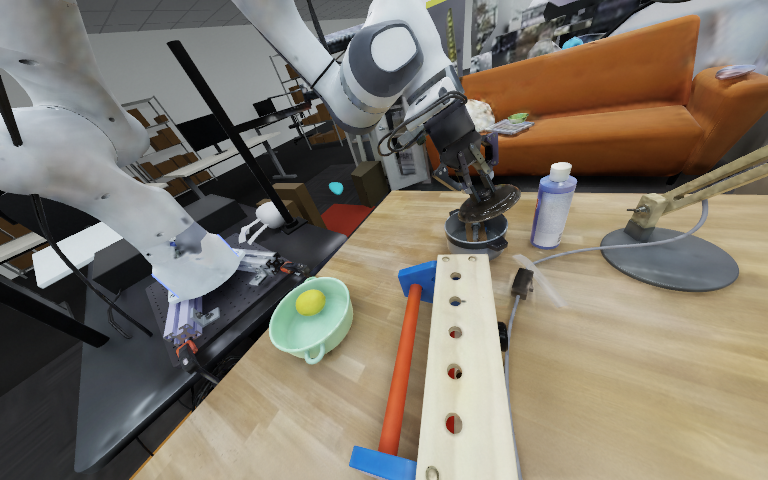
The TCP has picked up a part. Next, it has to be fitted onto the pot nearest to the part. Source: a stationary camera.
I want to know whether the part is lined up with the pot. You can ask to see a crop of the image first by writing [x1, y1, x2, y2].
[410, 140, 580, 310]
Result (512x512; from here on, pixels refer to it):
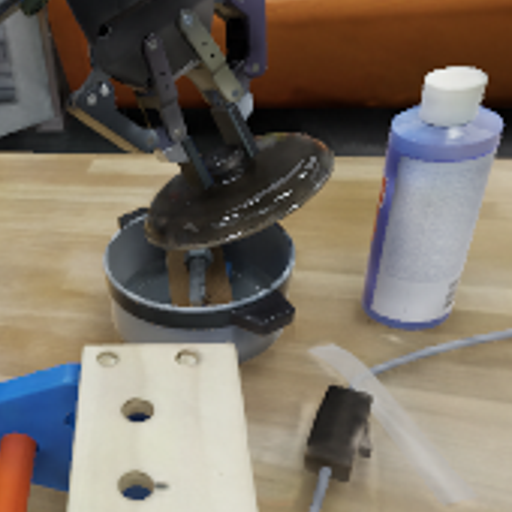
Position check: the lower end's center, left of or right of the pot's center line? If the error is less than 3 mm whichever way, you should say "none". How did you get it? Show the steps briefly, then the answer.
Lower end at (232, 195), pot at (194, 251)
Gap along the axis ≈ 28.0 mm
Pushed straight on, it lands at (232, 229)
Its miss has a component of 37.1 px right
Scale that way ≈ 1.55 px/mm
Offset = 37.1 / 1.55 = 23.9 mm
Answer: Right
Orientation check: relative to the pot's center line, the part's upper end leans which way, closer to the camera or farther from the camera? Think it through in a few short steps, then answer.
If it were straight, the part would be seen about 58° from end-on
It's seen about 64° from end-on
Its upper end leans 64 - 58 = 6° farther from the camera, so its lower end points closer to the camera
Answer: Farther
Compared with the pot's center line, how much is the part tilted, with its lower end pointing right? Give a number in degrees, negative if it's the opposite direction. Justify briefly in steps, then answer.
Lower end at (232, 195)
30 mm back along its center line: (215, 158)
If it were straight, that would be at (233, 156)
The difference has a component of 18.0 px left
At about 1.65 px/mm, that's 18.0 / 1.65 = 10.9 mm
Its upper end leans asin(10.9 / 30) = 21° that way, so its lower end points right
Answer: 21
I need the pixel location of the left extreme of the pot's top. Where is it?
(103, 253)
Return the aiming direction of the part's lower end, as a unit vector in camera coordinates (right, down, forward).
[0.55, 0.76, 0.35]
